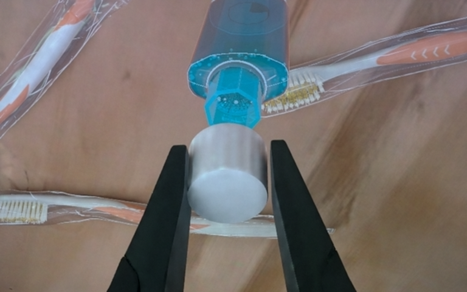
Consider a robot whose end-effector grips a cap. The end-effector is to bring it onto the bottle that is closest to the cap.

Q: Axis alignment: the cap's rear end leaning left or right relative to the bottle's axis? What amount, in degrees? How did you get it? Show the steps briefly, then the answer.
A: Leading end at (228, 152)
10 mm back along its center line: (227, 176)
If it were straight, that would be at (224, 173)
The difference has a component of 3.4 px right
At about 3.57 px/mm, that's 3.4 / 3.57 = 1.0 mm
Its rear end leans asin(1.0 / 10) = 6° that way, so its leading end points left
=> 6 degrees right
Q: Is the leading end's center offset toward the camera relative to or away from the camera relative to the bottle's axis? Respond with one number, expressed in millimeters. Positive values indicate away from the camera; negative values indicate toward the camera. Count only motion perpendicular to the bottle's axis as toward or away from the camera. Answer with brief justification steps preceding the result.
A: Leading end at (228, 152), bottle at (232, 112)
Gap along the axis ≈ 14.7 mm
Pushed straight on, it lands at (232, 125)
Its miss has a component of 12.3 px away from the camera
Scale that way ≈ 2.66 px/mm
Offset = 12.3 / 2.66 = 4.6 mm
=> 4.6
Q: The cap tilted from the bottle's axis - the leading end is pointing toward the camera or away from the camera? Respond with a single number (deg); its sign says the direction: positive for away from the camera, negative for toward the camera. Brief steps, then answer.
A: If it were straight, the cap would be seen about 37° from end-on
It's seen about 43° from end-on
Its rear end leans 43 - 37 = 6° away from the camera, so its leading end points toward the camera
=> -6
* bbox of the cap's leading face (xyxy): [189, 122, 267, 179]
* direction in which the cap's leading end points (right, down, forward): [0.00, -0.67, 0.74]
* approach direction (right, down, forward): [0.08, -0.58, 0.81]
